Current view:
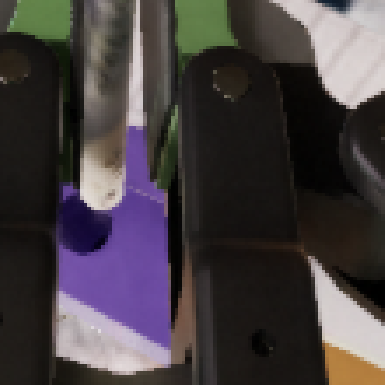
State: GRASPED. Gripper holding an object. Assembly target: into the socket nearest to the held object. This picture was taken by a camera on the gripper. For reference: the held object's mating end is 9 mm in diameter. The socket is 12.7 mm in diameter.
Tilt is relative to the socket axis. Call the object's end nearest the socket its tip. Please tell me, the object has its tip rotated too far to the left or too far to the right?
Too far to the left.
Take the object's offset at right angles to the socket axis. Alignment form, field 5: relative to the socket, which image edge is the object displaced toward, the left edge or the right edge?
Right edge
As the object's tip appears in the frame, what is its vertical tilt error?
Tip tilted down
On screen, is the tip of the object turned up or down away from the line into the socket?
down
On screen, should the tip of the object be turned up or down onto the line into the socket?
up
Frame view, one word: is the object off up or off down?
up
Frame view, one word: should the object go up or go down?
down
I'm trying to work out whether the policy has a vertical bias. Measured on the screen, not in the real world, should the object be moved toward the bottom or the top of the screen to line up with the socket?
Bottom
